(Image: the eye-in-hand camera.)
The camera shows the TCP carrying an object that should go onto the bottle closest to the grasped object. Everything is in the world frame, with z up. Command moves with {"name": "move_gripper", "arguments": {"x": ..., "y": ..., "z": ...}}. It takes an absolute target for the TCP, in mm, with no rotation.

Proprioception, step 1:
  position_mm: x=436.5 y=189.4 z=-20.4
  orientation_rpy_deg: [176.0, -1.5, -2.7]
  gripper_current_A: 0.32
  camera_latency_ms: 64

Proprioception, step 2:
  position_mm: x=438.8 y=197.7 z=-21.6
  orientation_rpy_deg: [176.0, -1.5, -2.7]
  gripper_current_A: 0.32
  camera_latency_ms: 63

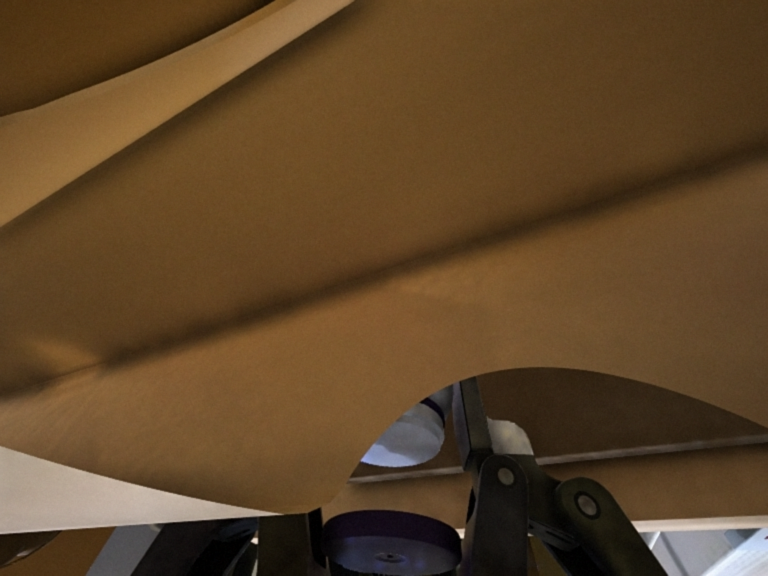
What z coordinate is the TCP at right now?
-21.6

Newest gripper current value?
0.32 A

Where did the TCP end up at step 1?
x=436.5 y=189.4 z=-20.4

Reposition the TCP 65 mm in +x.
{"name": "move_gripper", "arguments": {"x": 503.8, "y": 197.7, "z": -21.6}}
